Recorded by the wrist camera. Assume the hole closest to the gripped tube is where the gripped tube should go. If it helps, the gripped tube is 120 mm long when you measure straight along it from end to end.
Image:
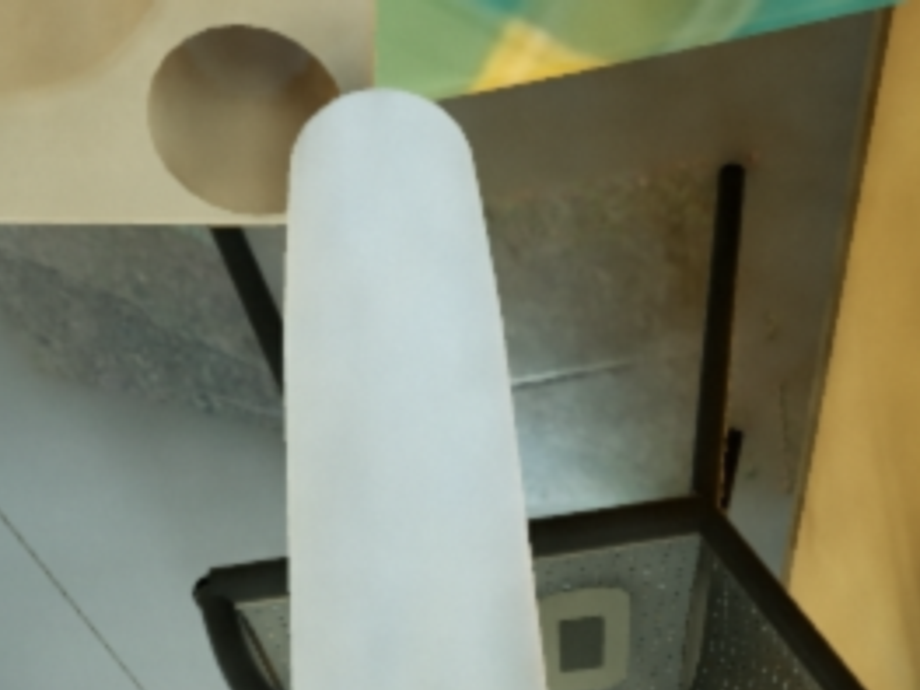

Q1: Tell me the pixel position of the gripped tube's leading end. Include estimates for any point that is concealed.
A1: (382, 172)
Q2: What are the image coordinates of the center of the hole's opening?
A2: (249, 126)
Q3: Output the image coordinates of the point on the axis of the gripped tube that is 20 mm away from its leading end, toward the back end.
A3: (395, 362)
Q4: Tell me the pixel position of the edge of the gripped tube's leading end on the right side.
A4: (473, 173)
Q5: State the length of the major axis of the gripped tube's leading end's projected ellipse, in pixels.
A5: 184
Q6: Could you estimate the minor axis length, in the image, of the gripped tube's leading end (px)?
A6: 163
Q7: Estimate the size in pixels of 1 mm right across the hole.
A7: 12.3
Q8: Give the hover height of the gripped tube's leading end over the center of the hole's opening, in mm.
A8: 3.7
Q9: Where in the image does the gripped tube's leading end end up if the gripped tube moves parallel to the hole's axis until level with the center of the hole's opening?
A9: (379, 141)
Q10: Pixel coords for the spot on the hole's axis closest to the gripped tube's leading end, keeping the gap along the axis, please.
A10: (249, 157)
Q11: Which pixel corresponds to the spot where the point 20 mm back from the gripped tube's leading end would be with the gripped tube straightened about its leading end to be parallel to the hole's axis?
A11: (395, 354)
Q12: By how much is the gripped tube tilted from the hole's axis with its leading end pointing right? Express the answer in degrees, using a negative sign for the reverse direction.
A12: 0
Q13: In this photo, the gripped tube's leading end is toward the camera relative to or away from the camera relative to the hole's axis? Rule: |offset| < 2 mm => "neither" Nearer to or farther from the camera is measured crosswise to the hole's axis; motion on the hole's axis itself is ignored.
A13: neither
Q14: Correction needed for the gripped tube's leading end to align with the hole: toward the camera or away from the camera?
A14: Toward
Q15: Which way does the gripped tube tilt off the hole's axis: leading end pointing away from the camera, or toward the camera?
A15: Toward
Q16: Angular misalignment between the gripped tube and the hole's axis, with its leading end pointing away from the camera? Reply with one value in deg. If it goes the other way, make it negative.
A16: -2
